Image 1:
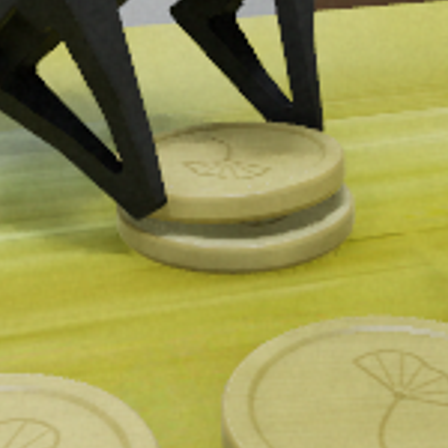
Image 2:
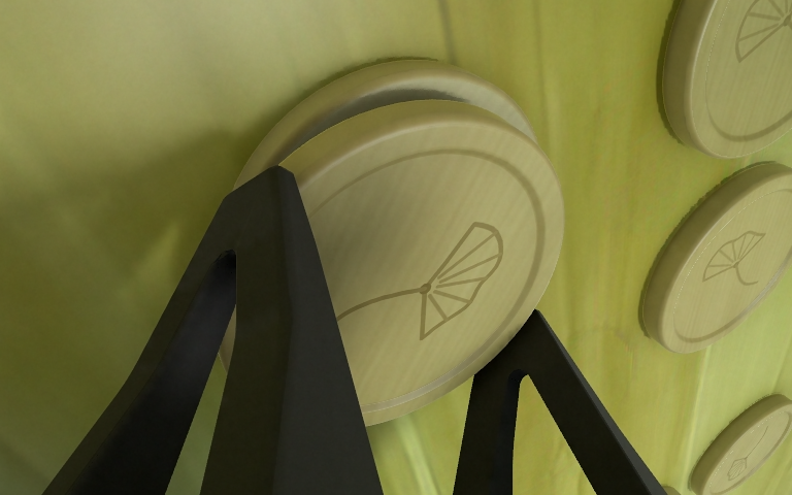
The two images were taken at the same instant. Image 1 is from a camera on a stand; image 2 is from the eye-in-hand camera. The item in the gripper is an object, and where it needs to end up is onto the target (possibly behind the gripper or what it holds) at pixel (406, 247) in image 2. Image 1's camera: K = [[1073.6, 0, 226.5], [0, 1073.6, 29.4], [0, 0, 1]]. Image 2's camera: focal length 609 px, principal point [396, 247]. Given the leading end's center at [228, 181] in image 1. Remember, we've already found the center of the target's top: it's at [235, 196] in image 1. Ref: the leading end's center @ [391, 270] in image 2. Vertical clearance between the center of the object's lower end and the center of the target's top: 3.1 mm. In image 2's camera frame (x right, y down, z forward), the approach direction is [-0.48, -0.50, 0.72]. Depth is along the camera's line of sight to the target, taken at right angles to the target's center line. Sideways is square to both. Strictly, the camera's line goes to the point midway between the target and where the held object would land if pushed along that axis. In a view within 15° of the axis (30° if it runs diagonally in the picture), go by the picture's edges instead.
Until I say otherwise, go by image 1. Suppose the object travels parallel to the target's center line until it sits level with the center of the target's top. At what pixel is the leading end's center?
[228, 190]
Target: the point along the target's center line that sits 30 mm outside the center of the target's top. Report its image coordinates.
[233, 108]
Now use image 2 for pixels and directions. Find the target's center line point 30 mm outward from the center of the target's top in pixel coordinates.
[486, 330]
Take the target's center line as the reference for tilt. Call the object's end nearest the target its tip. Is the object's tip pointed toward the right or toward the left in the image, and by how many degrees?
Toward the right, 3°
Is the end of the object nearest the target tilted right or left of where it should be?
right
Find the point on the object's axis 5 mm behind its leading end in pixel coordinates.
[402, 284]
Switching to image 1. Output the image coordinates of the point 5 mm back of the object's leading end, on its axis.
[227, 166]
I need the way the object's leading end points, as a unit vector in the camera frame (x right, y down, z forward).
[0.06, 0.98, 0.20]
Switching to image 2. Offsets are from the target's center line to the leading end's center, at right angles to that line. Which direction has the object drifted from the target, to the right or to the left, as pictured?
It has drifted to the left.
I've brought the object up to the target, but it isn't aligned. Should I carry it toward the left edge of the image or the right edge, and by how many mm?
The right edge, 6 mm
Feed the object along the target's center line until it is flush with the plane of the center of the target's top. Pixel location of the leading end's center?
[384, 262]
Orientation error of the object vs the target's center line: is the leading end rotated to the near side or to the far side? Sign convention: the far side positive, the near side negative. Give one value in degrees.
-1
